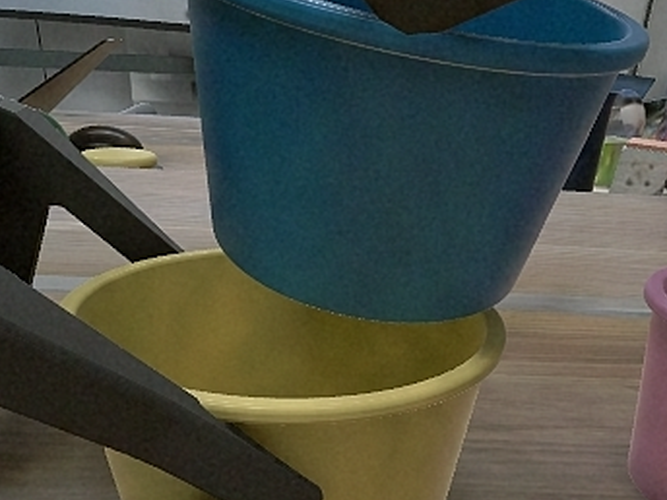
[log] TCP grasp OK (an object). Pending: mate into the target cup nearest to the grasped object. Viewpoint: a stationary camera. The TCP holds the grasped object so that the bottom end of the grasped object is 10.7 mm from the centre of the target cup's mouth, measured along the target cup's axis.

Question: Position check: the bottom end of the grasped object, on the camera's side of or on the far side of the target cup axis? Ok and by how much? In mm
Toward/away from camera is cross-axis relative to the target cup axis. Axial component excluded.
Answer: far side, 14 mm

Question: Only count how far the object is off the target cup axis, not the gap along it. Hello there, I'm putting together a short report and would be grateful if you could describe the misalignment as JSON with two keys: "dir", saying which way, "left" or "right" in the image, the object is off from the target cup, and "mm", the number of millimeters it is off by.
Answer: {"dir": "right", "mm": 17}

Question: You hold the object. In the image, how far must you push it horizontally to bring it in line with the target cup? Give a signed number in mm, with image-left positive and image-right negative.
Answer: +17 mm

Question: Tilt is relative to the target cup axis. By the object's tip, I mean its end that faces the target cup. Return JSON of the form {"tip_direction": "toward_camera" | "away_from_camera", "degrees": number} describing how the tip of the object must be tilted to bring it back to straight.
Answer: {"tip_direction": "toward_camera", "degrees": 11.5}

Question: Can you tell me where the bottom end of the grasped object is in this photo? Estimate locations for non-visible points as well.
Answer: (367, 239)

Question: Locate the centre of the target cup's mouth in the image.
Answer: (286, 305)

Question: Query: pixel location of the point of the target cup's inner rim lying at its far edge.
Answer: (296, 250)

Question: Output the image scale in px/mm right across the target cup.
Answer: 4.8

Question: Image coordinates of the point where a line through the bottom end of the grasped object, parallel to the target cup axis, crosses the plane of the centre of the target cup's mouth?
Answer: (365, 287)

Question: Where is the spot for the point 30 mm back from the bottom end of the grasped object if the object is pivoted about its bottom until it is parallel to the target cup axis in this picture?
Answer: (377, 84)

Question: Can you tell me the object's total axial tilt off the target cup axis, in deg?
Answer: 12.9°
